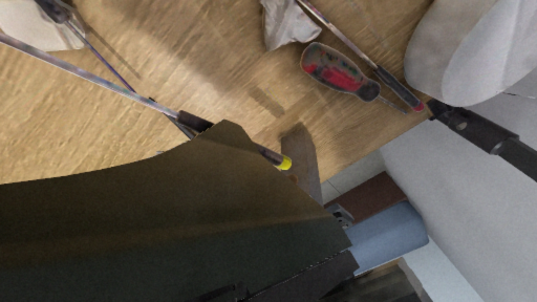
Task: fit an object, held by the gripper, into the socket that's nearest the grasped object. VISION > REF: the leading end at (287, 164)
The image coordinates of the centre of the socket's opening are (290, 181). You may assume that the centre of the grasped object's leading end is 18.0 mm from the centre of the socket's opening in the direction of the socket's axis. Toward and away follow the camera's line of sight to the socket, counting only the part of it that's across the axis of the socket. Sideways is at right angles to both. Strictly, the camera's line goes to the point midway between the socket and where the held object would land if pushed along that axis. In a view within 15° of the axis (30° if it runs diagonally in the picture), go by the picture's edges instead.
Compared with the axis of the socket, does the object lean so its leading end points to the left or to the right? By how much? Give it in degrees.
Right, 15°
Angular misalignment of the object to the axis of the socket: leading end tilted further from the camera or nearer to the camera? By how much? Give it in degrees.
Further, 2°
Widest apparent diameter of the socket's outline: 14 px
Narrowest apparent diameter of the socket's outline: 11 px
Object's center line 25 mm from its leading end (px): (265, 154)
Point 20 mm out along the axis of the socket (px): (278, 170)
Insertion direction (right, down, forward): [0.53, 0.54, 0.65]
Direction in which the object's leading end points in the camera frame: [0.68, 0.32, 0.66]
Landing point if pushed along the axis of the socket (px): (297, 174)
